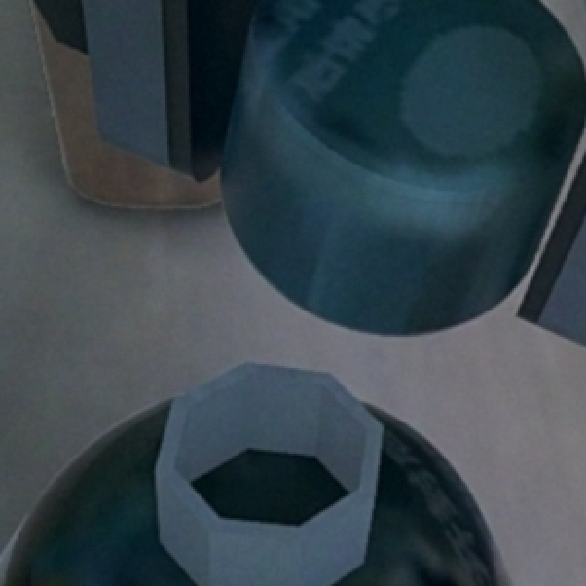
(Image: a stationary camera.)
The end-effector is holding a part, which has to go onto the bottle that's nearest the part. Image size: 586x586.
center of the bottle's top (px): (273,447)
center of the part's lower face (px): (385,210)
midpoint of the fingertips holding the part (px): (423,105)
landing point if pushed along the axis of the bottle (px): (355,432)
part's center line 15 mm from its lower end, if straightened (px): (407,44)
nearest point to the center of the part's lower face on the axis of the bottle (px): (284,220)
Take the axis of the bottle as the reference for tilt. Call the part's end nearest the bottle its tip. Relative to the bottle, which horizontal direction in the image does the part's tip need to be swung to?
Right
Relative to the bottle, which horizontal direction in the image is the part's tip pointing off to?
Left
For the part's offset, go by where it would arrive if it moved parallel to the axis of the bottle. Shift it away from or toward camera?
Toward
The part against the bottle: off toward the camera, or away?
away
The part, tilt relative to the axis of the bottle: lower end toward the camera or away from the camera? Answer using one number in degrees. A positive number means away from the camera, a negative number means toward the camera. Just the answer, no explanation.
4
